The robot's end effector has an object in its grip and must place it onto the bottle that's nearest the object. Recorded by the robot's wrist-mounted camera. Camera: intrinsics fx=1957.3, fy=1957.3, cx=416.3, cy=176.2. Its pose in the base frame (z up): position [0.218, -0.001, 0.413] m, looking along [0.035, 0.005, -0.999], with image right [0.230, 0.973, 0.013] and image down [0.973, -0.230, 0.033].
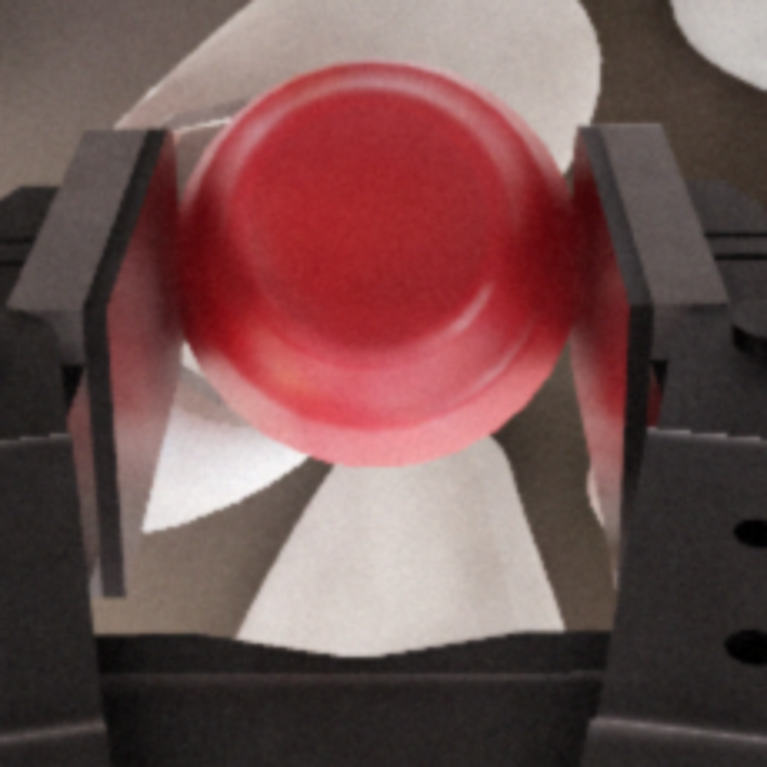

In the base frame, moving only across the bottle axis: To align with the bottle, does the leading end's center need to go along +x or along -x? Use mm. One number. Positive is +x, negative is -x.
-3

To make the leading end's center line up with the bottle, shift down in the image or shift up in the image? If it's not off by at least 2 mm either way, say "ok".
ok

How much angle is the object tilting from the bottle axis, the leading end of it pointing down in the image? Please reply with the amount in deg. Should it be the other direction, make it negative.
+10

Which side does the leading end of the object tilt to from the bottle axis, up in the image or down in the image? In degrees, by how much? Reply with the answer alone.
down, 10 degrees

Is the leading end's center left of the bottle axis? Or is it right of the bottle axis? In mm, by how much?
right, 11 mm

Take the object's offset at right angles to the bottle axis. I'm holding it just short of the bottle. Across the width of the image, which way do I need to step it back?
To the left.

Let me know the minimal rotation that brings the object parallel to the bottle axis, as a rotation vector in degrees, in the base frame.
[2, 10, 0]

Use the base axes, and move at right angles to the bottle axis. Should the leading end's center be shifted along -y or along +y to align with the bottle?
-y

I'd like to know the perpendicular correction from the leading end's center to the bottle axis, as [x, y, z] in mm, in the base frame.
[-3.1, -10.5, 0.0]
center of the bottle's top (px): (253, 249)
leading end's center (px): (377, 261)
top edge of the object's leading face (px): (377, 59)
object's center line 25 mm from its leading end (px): (369, 228)
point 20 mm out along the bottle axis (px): (236, 267)
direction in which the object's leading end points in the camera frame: [0.00, 0.14, 0.99]
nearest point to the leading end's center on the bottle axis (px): (248, 254)
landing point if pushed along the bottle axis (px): (377, 255)
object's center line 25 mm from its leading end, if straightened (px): (374, 287)
